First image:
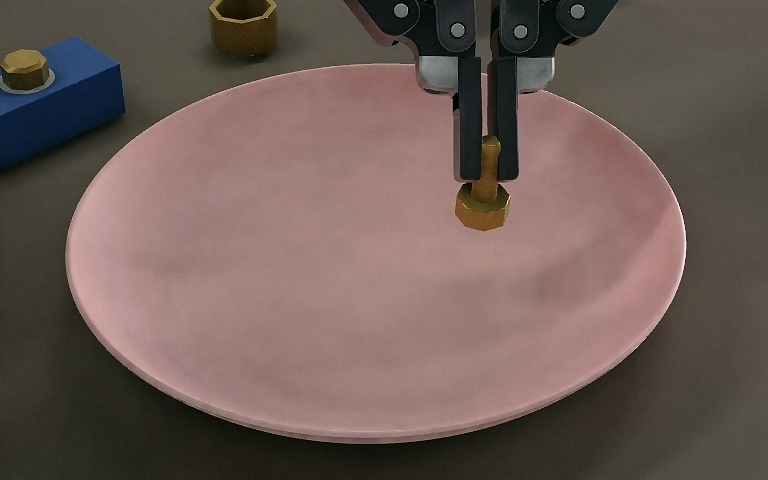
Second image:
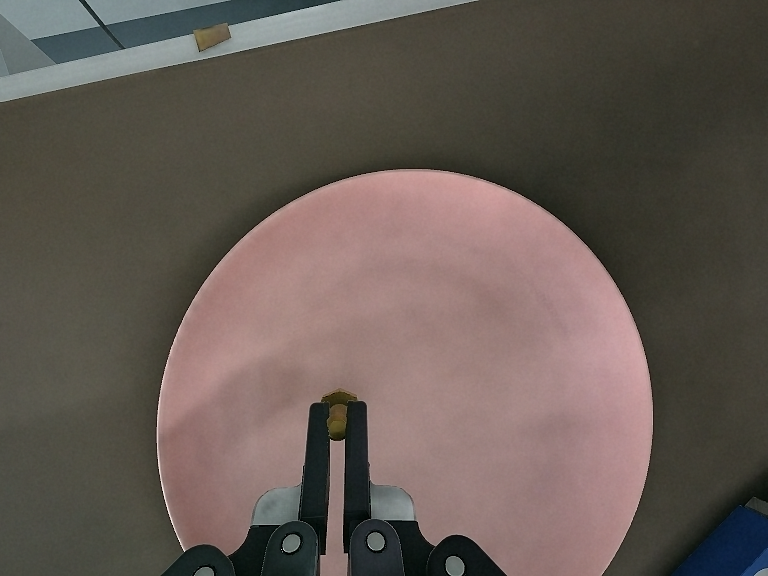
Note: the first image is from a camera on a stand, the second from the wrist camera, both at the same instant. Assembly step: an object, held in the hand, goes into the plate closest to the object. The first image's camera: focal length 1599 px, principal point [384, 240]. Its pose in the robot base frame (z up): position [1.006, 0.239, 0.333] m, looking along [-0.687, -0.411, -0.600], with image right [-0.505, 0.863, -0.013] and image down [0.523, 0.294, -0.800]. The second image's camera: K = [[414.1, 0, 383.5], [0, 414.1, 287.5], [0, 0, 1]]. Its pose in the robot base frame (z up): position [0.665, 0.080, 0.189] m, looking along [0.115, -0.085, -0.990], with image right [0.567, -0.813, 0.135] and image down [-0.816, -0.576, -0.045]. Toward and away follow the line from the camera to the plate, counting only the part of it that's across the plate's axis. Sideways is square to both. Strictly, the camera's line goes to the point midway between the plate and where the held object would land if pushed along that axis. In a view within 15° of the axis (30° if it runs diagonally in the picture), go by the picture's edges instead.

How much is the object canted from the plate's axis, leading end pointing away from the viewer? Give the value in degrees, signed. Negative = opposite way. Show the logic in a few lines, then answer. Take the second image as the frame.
If it were straight, the object would be seen about 14° from end-on
It's seen about 10° from end-on
Its rear end leans 14 - 10 = 4° toward the viewer, so its leading end points away from the viewer
Answer: 4
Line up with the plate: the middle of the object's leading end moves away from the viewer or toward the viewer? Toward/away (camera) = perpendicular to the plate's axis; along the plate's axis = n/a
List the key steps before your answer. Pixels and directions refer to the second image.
The second image: leading end at [339, 411], plate at [427, 418]
The first image: leading end at [481, 217], plate at [373, 222]
Let g be the gap along the axis, d the offset away from the second image's camera, and s the offset to the right in the second image
s ≈ -28.1 mm
In the second image it looks -23.8 mm out along the axis: 0.34 g + 0.91 d + 0.23 s = -23.8
In the first image it looks 0.9 mm out along the axis: 0.81 g + 0.5 d - 0.31 s = 0.9
Solving: g = 2.8 mm, d = -20.1 mm
Answer: away
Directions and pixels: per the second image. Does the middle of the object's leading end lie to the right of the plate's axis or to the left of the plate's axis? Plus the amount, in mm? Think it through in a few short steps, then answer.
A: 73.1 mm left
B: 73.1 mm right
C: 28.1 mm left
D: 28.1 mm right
Leading end at [339, 411], plate at [427, 418]
Gap along the axis ≈ 2.8 mm
Pushed straight in, it lands at [339, 409]
Its miss has a component of 73.7 px to the left
Scale that way ≈ 2.62 px/mm
Offset = 73.7 / 2.62 = 28.1 mm
Answer: C
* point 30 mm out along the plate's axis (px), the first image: [371, 144]
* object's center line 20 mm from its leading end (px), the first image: [486, 168]
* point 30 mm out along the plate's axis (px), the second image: [450, 442]
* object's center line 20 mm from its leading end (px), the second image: [338, 421]
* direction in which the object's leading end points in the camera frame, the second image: [-0.08, 0.12, 0.99]
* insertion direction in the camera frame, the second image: [-0.14, 0.05, 0.99]
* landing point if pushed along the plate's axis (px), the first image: [481, 224]
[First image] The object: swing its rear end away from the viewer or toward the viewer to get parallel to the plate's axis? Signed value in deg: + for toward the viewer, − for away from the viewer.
-4
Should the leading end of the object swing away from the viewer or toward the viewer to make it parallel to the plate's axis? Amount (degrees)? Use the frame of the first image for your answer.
4° toward
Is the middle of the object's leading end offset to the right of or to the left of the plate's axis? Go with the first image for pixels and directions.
right
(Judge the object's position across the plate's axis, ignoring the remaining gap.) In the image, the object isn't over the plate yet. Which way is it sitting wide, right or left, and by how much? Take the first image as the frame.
Right, 34.6 mm
